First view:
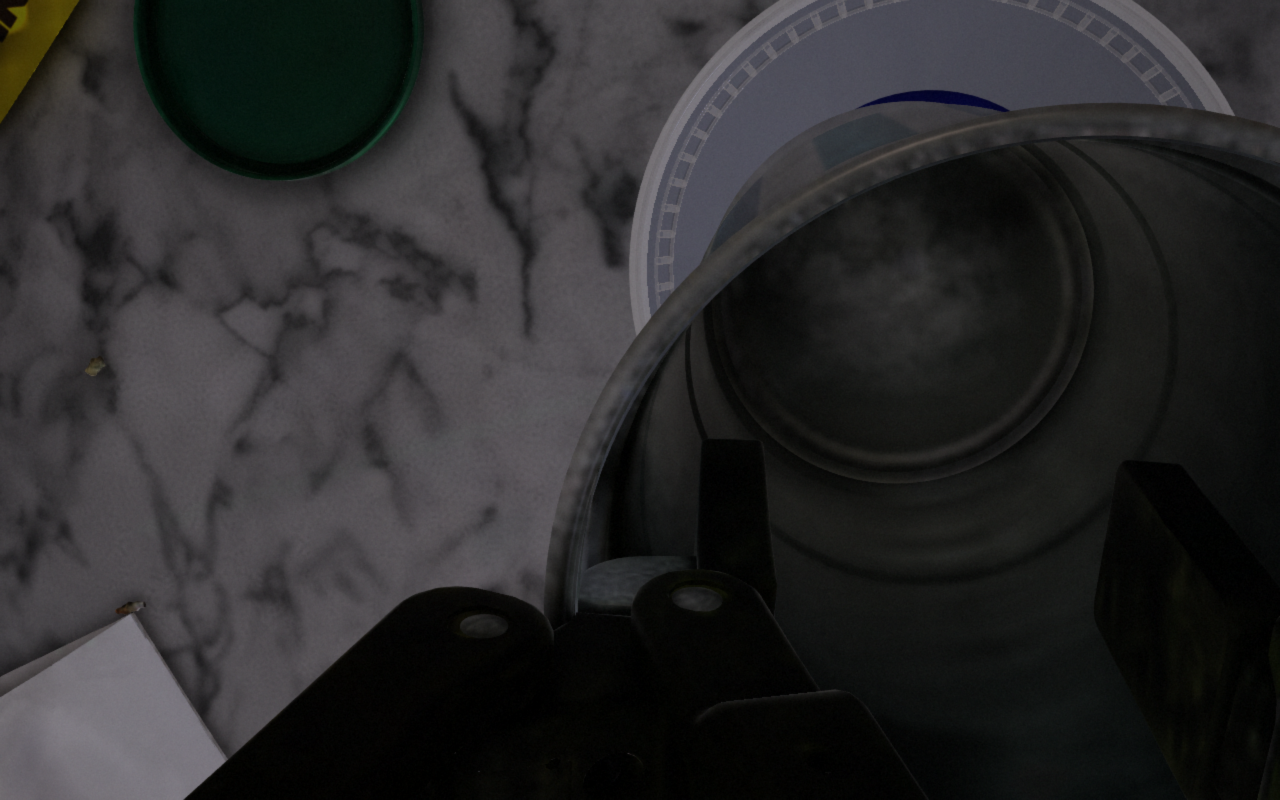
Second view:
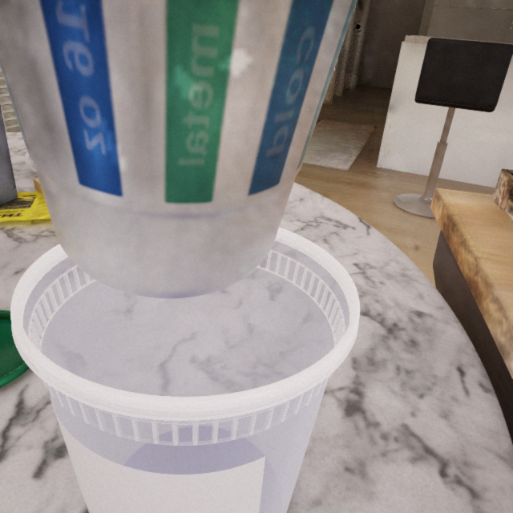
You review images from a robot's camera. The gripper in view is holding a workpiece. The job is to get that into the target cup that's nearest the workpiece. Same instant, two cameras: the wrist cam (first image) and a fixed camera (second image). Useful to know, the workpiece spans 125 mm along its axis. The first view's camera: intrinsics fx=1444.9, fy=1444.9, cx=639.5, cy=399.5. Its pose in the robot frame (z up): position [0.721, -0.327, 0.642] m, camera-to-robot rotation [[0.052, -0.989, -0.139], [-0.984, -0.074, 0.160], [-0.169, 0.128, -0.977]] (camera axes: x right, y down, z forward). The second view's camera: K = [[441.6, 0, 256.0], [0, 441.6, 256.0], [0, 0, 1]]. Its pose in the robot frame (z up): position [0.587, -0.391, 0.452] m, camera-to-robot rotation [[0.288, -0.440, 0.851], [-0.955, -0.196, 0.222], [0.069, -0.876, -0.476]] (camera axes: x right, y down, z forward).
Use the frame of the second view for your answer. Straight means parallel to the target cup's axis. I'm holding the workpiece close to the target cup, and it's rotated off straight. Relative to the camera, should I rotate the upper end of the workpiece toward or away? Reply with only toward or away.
away
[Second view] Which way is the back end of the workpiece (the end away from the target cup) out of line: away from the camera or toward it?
Toward it
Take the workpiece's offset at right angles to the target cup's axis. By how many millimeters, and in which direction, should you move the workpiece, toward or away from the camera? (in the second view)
1.1 mm away from the camera
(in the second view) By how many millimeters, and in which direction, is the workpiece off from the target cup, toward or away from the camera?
1.1 mm toward the camera
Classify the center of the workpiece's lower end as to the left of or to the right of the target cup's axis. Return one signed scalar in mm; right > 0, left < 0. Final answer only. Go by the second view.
-8.0
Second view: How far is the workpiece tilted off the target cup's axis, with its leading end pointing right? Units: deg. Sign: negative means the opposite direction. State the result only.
-2.3
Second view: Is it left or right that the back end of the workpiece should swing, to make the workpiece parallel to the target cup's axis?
left
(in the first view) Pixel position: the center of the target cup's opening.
x=938, y=270
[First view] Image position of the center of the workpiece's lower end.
x=900, y=299
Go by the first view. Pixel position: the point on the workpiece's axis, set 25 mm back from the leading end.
x=921, y=341
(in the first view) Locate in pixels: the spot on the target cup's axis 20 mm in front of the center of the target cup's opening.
x=942, y=275
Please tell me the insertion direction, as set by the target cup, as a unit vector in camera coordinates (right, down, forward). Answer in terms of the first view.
[0.17, -0.13, 0.98]
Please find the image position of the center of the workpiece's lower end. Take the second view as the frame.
x=171, y=226
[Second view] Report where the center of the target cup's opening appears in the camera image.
x=195, y=278
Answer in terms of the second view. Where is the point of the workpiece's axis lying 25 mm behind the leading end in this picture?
x=172, y=158
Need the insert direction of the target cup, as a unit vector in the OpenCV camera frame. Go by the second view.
[-0.07, 0.88, 0.48]
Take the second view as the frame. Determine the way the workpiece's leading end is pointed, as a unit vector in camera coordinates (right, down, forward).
[-0.14, 0.74, 0.66]
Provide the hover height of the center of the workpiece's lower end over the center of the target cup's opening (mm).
20.5
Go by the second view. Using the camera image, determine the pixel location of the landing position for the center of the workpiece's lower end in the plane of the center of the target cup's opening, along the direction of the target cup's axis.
x=172, y=280
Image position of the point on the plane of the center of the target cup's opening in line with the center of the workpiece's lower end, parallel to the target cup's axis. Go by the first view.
x=899, y=292
